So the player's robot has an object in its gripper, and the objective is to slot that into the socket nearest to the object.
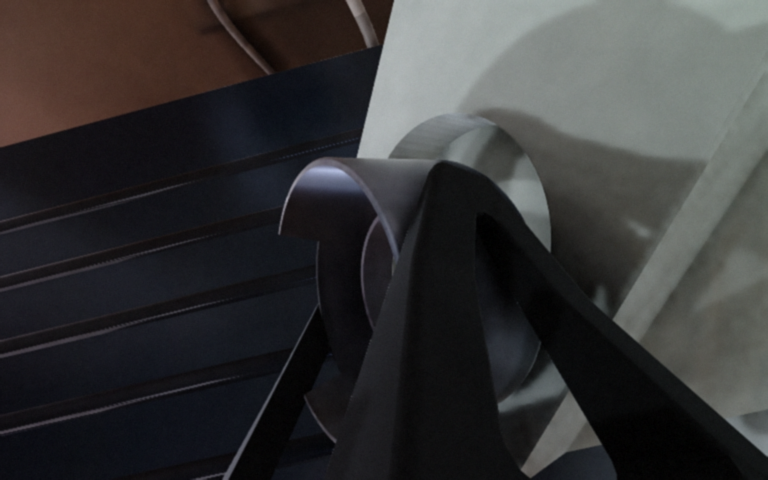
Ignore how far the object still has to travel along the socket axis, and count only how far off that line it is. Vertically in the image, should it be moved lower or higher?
Higher

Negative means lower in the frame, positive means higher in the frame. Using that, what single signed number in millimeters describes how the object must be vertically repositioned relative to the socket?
+13.8 mm

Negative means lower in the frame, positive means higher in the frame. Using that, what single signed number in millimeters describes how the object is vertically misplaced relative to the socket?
-13.8 mm

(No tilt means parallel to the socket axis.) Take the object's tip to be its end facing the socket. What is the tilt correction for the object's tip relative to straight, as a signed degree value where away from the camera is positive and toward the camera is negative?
+3.4°

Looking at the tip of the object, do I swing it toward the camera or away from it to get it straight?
Away

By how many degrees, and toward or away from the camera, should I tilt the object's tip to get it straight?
3.4 degrees, away from the camera.

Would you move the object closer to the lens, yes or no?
No

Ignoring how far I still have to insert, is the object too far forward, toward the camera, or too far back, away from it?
It's too far forward.

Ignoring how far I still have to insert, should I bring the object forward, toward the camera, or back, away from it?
I should bring it back.

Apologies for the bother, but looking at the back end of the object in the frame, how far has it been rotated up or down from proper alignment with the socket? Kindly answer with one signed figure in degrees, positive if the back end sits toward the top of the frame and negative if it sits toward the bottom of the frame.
-1.7°

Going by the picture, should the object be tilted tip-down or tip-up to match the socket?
tip-down
